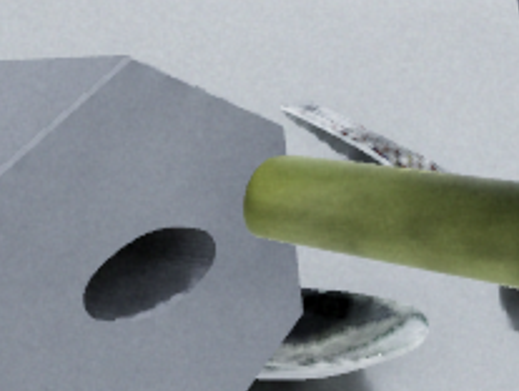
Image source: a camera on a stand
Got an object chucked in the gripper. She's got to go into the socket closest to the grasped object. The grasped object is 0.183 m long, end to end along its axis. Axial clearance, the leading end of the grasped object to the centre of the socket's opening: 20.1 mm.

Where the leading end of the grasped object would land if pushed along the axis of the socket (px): [138, 183]
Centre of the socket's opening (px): [153, 273]
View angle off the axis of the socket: 36.5°
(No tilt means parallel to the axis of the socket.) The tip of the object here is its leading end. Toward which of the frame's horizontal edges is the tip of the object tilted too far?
Toward the top edge
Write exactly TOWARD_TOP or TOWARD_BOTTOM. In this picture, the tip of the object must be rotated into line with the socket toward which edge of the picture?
TOWARD_BOTTOM
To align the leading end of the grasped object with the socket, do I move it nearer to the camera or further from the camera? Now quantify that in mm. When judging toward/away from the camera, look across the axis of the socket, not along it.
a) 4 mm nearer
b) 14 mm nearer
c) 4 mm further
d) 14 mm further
c
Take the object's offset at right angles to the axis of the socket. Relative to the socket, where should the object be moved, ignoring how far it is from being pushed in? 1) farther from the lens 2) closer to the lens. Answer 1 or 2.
1
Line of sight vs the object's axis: 47.6°
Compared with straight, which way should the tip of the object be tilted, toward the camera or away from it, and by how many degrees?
Away from the camera, 6.1°
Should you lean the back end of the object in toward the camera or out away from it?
toward
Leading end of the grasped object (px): [272, 193]
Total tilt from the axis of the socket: 6.7°
